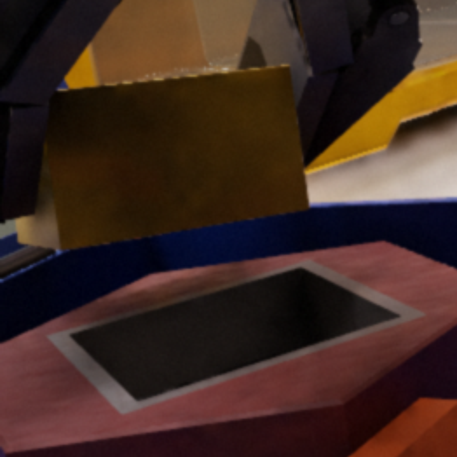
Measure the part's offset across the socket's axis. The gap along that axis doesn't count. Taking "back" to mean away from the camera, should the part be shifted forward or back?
forward
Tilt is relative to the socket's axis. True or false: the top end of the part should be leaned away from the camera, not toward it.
False
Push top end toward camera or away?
toward
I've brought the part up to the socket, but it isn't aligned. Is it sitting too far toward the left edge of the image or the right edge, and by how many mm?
The left edge, 9.2 mm
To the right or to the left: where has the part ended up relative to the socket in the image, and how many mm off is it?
To the left, 9.2 mm
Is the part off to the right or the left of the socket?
It's off to the left.
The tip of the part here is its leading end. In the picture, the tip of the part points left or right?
left
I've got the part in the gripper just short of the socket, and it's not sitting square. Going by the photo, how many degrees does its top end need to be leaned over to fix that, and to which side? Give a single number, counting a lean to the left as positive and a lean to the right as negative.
3°
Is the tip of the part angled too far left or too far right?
Too far left
